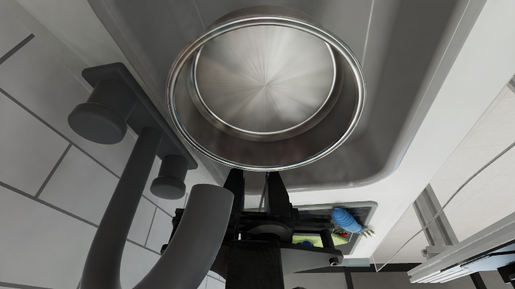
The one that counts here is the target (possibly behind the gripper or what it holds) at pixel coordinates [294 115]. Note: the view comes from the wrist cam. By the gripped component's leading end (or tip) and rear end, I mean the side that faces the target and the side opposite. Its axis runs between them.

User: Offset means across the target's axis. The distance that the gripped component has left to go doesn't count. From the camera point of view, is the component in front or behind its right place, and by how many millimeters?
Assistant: In front, 31 mm

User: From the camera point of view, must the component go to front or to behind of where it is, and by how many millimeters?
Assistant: To behind, 31 mm

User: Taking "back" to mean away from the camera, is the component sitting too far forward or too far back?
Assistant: too far forward

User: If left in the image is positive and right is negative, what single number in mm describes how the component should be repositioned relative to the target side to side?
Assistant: -18 mm

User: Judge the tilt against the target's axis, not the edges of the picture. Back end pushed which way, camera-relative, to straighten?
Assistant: Away from the camera.

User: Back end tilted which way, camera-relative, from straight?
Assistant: Toward the camera.
